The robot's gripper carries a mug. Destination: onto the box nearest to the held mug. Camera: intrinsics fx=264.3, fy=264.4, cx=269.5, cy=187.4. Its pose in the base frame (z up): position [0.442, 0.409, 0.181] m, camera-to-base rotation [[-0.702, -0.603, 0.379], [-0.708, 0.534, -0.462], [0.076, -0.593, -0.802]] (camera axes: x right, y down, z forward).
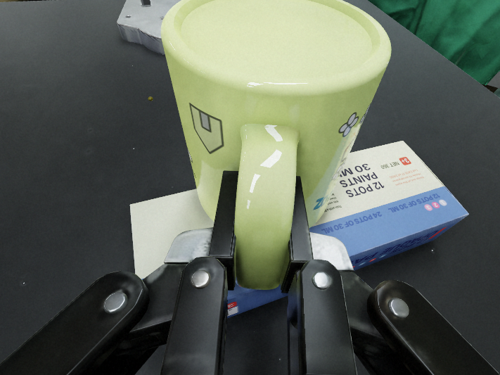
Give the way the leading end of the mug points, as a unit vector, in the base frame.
[-0.01, 0.00, -1.00]
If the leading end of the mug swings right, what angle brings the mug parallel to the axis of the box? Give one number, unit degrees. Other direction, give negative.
0
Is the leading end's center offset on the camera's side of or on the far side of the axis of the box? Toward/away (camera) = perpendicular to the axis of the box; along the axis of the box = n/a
Far side
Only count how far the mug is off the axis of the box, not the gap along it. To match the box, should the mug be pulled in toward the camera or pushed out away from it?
Pulled in
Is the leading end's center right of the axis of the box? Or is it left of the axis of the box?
Left
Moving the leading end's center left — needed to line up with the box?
No
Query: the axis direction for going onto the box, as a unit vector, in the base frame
[0.00, 0.00, -1.00]
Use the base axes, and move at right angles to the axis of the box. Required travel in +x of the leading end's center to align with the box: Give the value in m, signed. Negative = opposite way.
-0.0328
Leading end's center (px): (264, 182)
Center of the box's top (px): (308, 208)
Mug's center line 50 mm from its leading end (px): (269, 121)
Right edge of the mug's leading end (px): (329, 195)
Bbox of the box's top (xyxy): [128, 139, 472, 332]
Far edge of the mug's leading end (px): (276, 138)
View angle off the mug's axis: 38°
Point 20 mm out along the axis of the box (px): (315, 190)
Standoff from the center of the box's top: 0.0013 m
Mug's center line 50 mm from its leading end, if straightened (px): (270, 121)
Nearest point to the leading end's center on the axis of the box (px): (308, 207)
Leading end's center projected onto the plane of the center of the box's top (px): (264, 183)
